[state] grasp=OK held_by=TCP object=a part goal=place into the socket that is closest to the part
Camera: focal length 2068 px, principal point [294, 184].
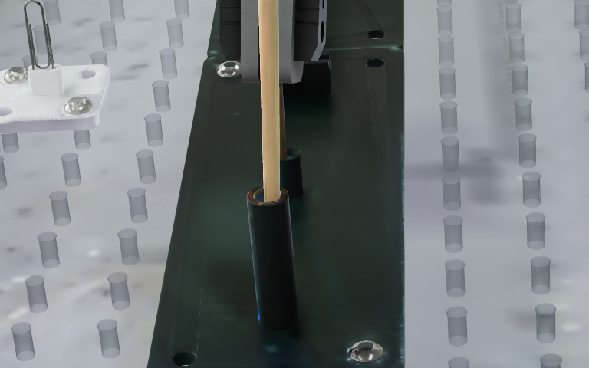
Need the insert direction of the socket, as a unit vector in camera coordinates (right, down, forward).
[0.07, 0.86, 0.50]
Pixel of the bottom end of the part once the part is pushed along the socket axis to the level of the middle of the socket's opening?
[283, 166]
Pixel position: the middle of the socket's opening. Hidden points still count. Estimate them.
[287, 153]
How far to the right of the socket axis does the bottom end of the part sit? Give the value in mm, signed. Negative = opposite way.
-1.5
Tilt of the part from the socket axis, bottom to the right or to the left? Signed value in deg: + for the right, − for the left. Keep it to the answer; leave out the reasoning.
-1
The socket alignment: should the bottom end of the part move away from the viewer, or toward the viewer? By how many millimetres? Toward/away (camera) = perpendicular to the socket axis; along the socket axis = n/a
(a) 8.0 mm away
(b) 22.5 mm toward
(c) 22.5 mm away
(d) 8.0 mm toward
a
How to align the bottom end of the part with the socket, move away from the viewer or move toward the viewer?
Away
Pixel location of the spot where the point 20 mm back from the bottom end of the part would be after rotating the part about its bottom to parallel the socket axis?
[277, 99]
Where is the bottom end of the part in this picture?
[283, 158]
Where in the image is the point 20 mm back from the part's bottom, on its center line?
[279, 99]
